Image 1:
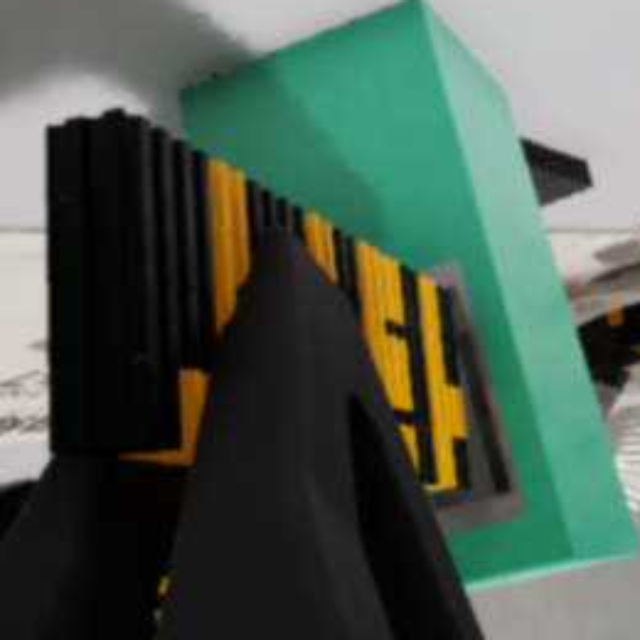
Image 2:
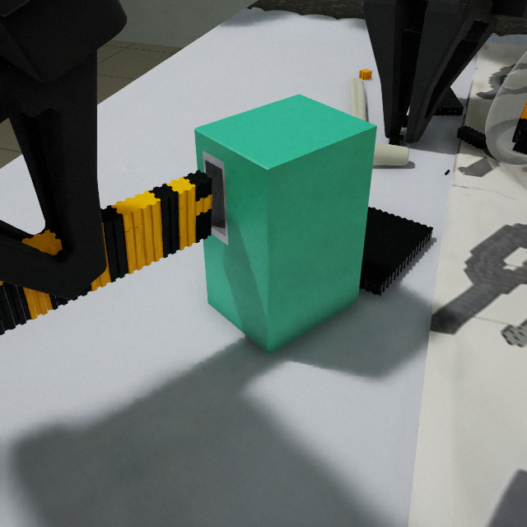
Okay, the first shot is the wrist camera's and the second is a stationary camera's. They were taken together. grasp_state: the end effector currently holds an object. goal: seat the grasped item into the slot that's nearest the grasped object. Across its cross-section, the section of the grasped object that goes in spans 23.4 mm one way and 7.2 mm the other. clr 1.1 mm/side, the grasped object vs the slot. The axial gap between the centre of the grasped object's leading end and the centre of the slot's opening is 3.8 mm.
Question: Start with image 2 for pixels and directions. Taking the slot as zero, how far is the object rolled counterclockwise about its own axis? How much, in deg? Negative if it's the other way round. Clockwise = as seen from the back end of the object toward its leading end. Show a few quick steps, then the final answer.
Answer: Across its leading end, its midline runs from (206, 229) to (206, 174)
Matched to the slot, that would run from (209, 232) to (203, 171)
So it's rolled about 9° clockwise
Answer: -9

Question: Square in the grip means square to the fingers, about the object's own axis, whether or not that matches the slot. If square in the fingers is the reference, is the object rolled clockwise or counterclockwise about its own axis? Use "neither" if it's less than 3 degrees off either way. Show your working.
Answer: Across its leading end, its midline runs from (206, 229) to (206, 174)
Square in the fingers, that would run from (208, 232) to (204, 172)
So it's rolled about 8° clockwise
Answer: Clockwise

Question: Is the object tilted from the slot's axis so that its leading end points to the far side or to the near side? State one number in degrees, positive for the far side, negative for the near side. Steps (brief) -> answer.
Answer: If it were straight, the object would be seen about 62° from end-on
It's seen about 62° from end-on
Its back end leans 62 - 62 = 0°
Answer: 0

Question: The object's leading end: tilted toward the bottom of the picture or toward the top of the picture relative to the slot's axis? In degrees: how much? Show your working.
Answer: Leading end at (206, 203)
50 mm back along its center line: (65, 263)
If it were straight, that would be at (64, 261)
The difference has a component of 2.7 px toward the bottom of the picture
At about 3.51 px/mm, that's 2.7 / 3.51 = 0.8 mm
Its back end leans asin(0.8 / 50) = 1° that way, so its leading end points toward the top of the picture
Answer: 1 degree up
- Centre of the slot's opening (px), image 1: (446, 395)
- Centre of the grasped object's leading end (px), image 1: (436, 392)
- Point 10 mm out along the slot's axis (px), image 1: (421, 388)
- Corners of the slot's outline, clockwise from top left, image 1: (385, 305), (456, 283), (512, 492), (436, 511)
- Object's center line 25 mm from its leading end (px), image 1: (361, 367)
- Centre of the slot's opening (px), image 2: (215, 199)
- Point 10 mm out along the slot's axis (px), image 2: (190, 209)
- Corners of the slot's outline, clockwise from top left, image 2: (204, 159), (222, 169), (225, 237), (209, 225)
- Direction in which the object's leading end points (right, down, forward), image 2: [0.76, -0.40, 0.51]
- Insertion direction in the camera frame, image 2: [0.77, -0.38, 0.51]
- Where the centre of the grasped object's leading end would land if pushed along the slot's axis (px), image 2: (215, 199)
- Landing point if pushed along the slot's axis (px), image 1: (445, 395)

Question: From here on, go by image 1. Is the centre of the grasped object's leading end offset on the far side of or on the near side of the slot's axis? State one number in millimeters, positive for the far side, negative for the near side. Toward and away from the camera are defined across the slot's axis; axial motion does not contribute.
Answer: 0.1
